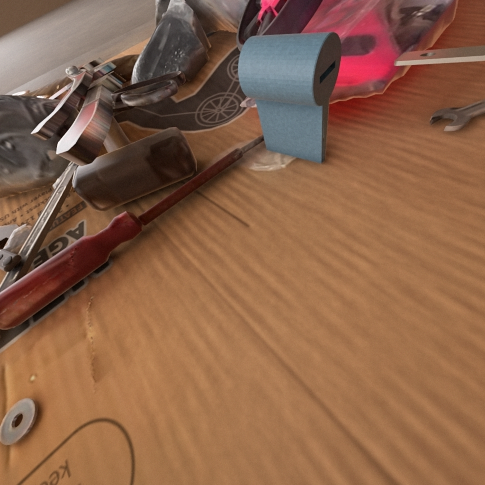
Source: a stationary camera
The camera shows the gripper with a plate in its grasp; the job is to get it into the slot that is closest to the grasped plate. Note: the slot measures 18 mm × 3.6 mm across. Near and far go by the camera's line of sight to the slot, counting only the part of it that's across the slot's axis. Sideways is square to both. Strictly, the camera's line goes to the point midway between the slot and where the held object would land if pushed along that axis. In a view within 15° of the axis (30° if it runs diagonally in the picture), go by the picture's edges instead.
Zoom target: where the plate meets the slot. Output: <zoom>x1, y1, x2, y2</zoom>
<zoom>215, 0, 485, 270</zoom>
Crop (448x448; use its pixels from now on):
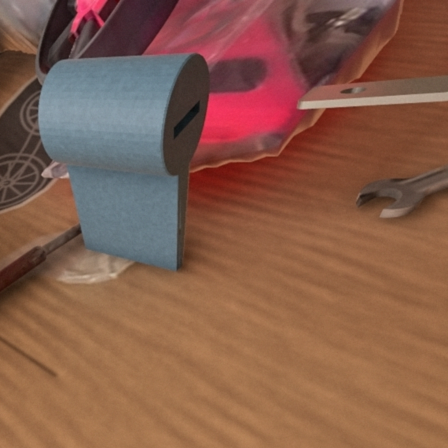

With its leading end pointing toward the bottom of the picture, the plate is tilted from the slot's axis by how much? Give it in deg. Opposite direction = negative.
+4

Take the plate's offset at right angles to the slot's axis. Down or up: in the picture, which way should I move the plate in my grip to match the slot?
down

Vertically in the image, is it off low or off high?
High

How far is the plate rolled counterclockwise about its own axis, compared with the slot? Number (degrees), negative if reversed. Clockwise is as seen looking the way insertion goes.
-11
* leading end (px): (304, 97)
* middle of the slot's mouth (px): (186, 119)
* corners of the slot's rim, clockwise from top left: (200, 99), (199, 111), (173, 140), (173, 127)
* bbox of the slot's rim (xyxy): [173, 99, 200, 140]
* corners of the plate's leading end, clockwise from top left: (296, 102), (314, 86), (312, 93), (294, 109)
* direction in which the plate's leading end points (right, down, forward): [-0.76, -0.35, 0.55]
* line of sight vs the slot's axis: 67°
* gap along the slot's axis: 32.9 mm
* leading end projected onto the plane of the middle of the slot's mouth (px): (191, 96)
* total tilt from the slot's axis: 4°
